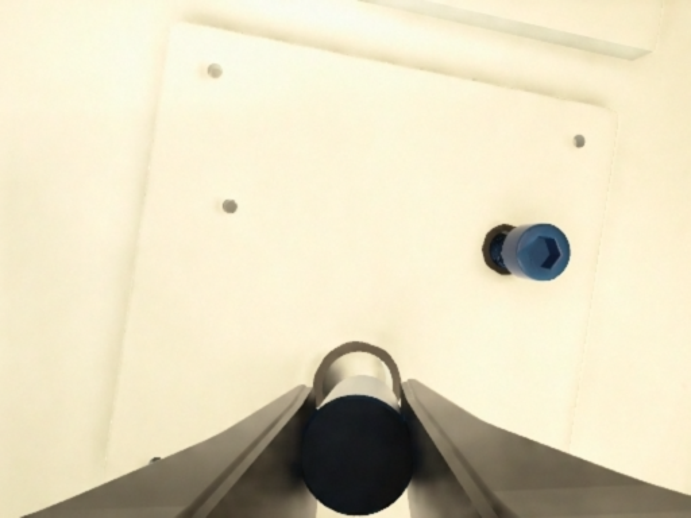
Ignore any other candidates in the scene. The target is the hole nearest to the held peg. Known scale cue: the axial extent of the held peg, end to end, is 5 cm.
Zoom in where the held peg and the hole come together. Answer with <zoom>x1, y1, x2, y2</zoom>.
<zoom>260, 208, 570, 518</zoom>
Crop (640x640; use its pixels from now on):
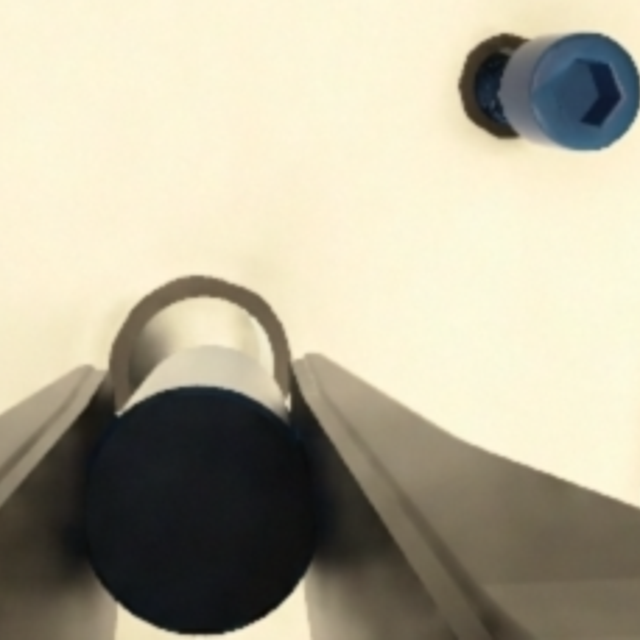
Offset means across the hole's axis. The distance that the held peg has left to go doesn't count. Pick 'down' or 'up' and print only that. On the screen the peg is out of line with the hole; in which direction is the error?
down
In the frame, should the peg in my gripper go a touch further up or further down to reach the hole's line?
up
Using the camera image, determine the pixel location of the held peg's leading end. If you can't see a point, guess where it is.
(210, 422)
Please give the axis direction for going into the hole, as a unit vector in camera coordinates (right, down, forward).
[-0.16, -0.03, 0.99]
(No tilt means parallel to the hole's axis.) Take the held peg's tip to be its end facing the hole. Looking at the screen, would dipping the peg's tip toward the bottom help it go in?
No
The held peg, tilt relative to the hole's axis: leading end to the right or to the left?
Right
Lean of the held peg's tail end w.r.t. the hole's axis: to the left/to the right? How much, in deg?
Left, 11.7°
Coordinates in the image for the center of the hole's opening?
(202, 371)
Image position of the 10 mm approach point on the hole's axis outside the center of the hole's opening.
(219, 392)
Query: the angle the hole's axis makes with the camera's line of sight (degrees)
16.9°
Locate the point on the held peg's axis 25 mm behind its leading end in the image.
(206, 456)
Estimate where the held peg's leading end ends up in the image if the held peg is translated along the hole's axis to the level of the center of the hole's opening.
(186, 388)
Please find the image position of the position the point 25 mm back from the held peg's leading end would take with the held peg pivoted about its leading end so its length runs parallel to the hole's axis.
(266, 502)
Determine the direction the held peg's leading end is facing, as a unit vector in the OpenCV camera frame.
[0.04, 0.13, 0.99]
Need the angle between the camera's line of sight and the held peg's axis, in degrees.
6.5°
